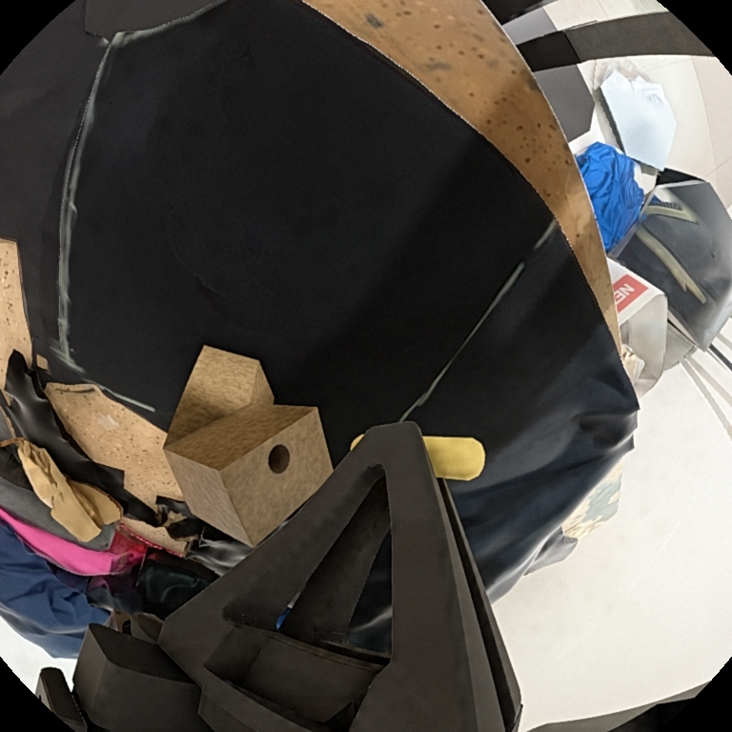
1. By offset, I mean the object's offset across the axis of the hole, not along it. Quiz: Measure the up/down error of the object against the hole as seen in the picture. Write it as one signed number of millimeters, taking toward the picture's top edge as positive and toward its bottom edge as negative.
+7.5 mm
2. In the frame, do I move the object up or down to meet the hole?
down
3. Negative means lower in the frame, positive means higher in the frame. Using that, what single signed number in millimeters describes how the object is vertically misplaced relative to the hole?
+7.5 mm
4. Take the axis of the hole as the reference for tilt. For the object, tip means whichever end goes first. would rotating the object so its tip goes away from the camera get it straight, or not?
no
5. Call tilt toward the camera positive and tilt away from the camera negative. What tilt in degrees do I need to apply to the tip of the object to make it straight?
+7°
